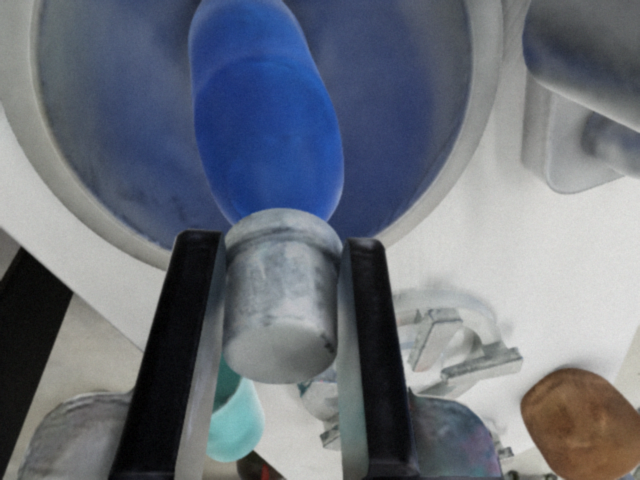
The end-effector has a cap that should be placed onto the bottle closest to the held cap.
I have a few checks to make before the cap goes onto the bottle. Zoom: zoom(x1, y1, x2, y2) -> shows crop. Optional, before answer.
zoom(70, 100, 390, 420)
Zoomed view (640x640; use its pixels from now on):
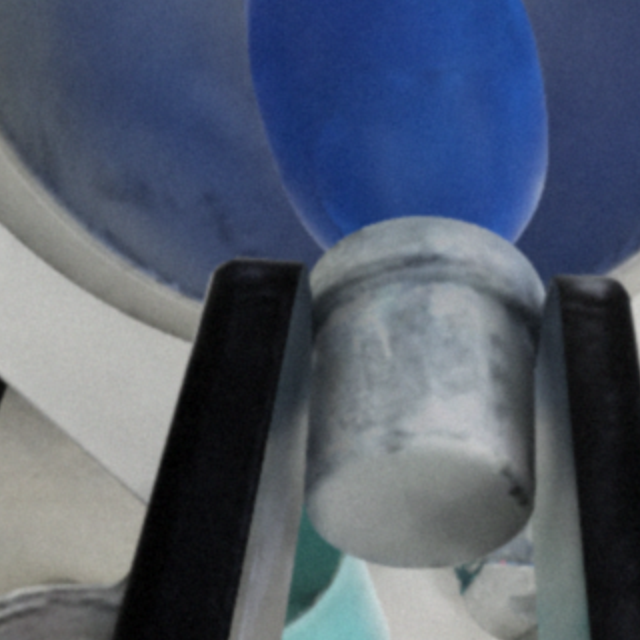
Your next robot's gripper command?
Swing the cap's tail end 8° right, pivoting on its leading end. Shift the cap 2 mm right and 4 mm farther from the camera. Then slide it straight on.
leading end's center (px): x=425, y=311
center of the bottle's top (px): x=429, y=222
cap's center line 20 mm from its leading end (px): x=422, y=468
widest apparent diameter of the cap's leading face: 242 px
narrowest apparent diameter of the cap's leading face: 178 px
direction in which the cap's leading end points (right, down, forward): [-0.05, -0.65, 0.76]
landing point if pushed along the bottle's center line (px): x=405, y=201
